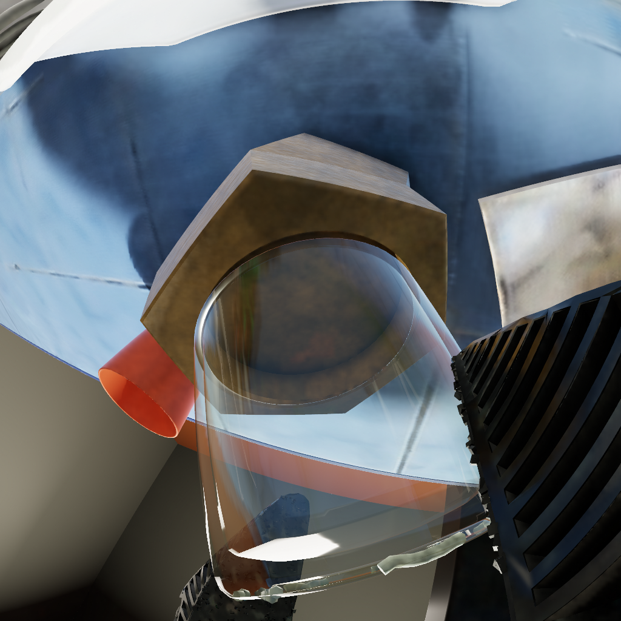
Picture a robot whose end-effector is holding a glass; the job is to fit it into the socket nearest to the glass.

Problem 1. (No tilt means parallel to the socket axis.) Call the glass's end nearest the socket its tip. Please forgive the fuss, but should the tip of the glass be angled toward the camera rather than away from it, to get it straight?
No
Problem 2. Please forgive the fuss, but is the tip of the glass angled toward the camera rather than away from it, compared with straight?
Yes
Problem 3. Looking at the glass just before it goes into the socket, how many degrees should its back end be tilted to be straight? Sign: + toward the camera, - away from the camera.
+1.5°
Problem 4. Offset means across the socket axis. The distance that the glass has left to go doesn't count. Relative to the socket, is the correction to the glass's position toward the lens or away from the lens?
Away from the lens
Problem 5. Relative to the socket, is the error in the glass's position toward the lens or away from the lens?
Toward the lens
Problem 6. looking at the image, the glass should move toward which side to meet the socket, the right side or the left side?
the right side
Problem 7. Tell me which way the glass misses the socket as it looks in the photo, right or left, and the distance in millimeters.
Left, 1.2 millimeters
